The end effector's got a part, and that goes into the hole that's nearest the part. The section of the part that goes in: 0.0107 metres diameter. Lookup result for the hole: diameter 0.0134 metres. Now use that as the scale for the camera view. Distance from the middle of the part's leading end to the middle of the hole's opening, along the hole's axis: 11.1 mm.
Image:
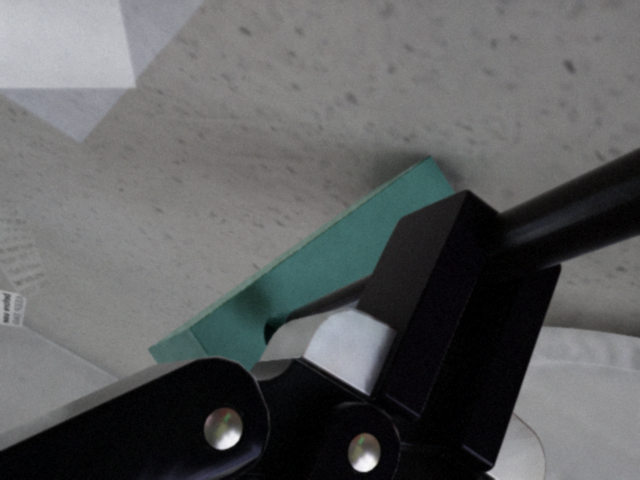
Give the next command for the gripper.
Shift the part 2.3 mm away from the camera. Then guide it straight in.
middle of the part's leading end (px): (300, 330)
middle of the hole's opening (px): (286, 335)
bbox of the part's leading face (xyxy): [281, 310, 318, 351]
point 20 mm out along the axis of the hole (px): (325, 321)
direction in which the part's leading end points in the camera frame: [-0.49, 0.30, 0.82]
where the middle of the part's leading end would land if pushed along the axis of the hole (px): (279, 338)
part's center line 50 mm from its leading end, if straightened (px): (430, 284)
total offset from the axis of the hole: 2.3 mm
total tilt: 1°
